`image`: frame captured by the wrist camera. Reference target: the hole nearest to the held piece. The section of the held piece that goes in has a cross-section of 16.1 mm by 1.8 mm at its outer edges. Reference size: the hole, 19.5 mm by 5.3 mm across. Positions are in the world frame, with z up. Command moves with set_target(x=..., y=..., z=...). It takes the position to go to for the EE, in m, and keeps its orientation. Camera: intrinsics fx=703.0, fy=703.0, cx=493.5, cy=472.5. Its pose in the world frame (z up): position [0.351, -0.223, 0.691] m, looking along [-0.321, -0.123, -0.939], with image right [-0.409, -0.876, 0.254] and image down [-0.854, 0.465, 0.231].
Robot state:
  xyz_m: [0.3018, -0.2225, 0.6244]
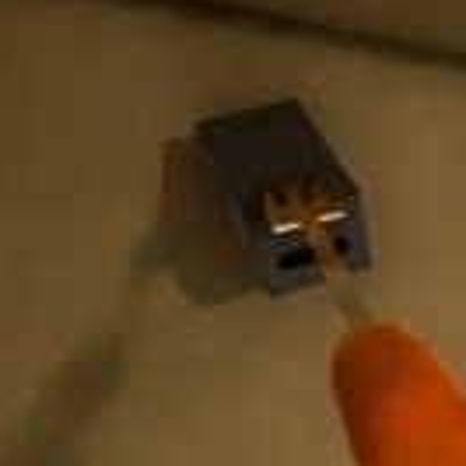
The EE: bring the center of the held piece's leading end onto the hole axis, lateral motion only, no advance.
set_target(x=0.2842, y=-0.2209, z=0.6095)
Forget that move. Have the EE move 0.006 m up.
set_target(x=0.3018, y=-0.2225, z=0.6304)
